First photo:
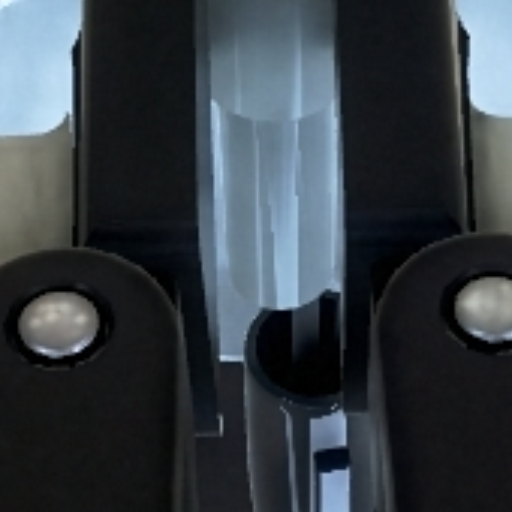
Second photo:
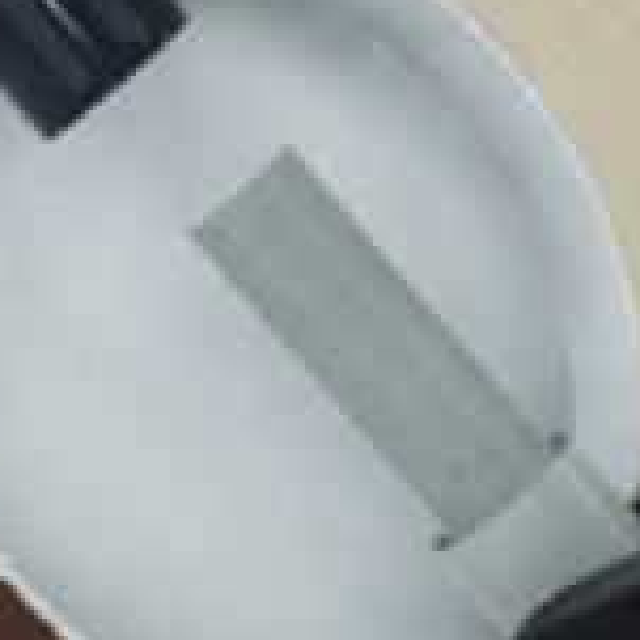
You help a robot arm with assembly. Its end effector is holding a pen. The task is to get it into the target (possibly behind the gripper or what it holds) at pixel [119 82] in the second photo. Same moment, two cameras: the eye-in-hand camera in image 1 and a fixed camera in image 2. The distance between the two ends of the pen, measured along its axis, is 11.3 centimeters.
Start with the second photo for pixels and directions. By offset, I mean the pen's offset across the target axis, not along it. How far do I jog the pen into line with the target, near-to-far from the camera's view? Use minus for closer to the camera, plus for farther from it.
-3 mm

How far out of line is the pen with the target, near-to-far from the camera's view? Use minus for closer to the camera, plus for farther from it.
+3 mm

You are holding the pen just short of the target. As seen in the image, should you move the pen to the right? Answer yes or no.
No
